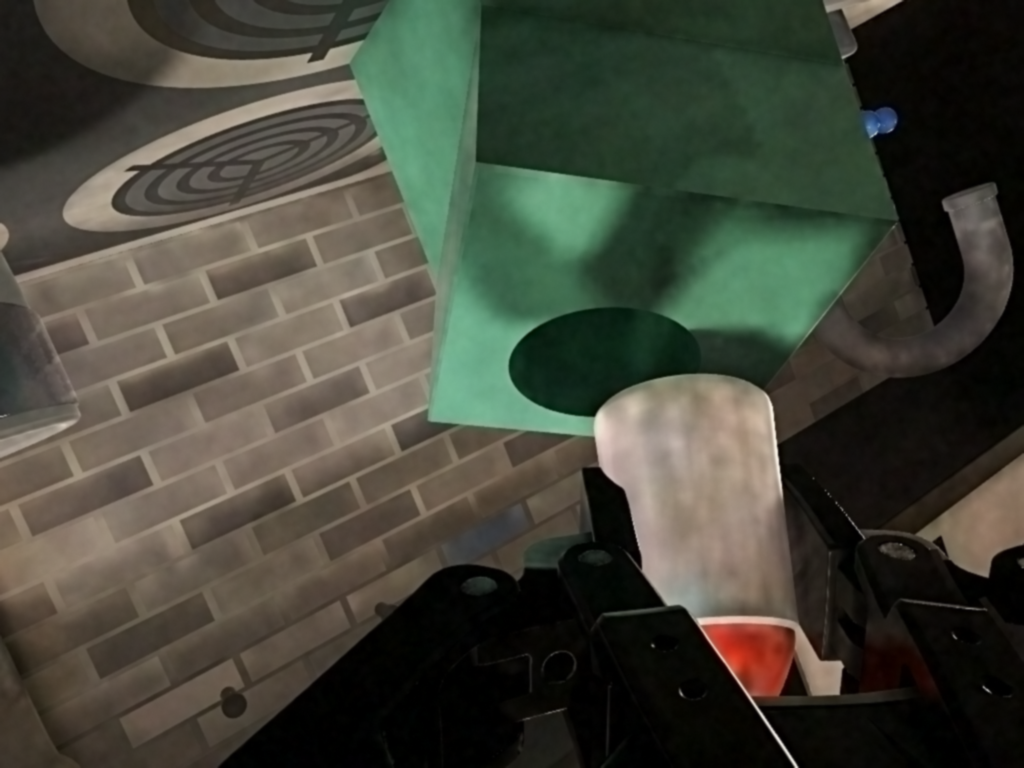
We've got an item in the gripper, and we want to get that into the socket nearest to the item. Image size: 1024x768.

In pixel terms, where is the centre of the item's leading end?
(680, 409)

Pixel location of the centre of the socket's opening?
(604, 367)

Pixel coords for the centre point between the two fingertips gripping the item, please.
(683, 509)

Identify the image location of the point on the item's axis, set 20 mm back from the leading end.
(692, 502)

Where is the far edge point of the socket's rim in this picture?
(612, 416)

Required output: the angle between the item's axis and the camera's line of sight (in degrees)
66°

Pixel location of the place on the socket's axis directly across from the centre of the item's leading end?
(605, 391)

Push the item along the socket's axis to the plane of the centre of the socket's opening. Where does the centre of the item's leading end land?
(677, 385)

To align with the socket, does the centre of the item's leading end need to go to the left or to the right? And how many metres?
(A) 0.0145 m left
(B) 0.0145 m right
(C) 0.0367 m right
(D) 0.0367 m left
A

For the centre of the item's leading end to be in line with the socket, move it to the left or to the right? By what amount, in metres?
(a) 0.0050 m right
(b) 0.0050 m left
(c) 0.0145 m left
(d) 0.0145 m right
c

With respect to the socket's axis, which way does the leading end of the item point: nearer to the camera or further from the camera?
Nearer

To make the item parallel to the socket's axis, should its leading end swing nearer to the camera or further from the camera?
Further

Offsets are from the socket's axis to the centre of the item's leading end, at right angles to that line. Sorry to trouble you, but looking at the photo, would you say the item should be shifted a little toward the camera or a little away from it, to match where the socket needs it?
toward

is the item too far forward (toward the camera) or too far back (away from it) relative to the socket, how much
too far back, 9.4 mm
